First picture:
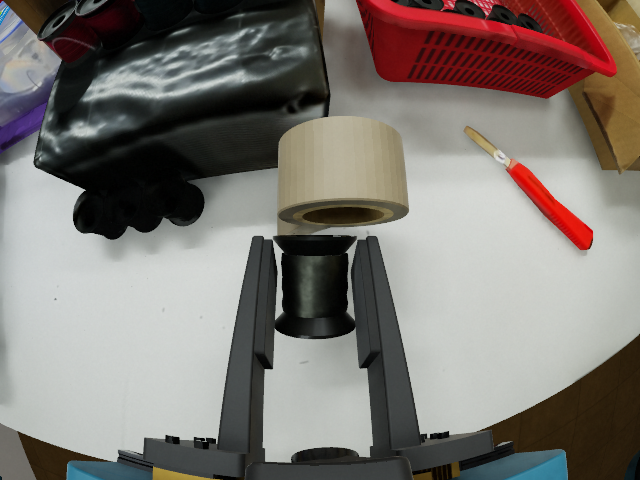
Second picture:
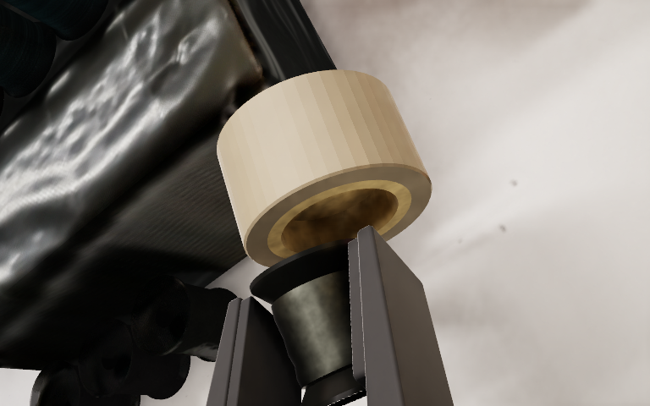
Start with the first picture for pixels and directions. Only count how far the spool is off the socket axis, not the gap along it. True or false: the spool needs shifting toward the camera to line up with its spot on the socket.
False
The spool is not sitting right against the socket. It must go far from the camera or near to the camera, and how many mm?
Far from the camera, by 4 mm.
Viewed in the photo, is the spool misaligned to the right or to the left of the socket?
Left
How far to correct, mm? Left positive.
-11 mm
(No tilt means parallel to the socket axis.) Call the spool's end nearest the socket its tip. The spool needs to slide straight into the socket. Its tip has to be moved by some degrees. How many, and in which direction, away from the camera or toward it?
9 degrees, away from the camera.
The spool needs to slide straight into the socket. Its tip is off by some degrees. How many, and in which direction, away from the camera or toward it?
9 degrees, toward the camera.
